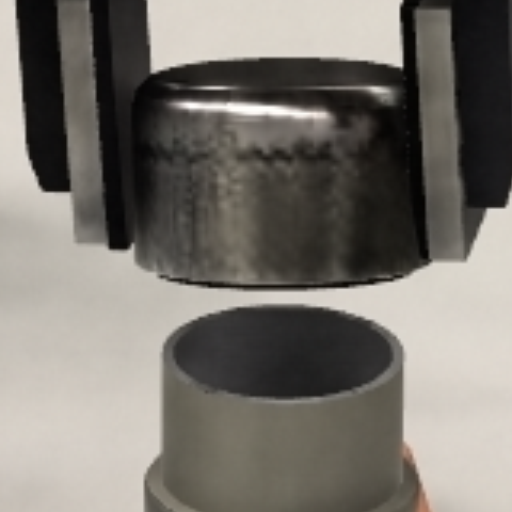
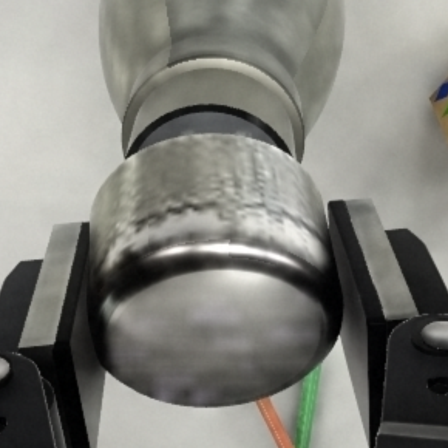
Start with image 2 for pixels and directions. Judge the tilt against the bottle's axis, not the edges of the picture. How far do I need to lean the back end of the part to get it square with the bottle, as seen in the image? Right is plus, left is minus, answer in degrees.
-6°
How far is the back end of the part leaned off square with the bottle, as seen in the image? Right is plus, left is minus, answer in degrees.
6°
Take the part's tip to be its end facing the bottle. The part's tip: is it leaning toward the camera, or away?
toward
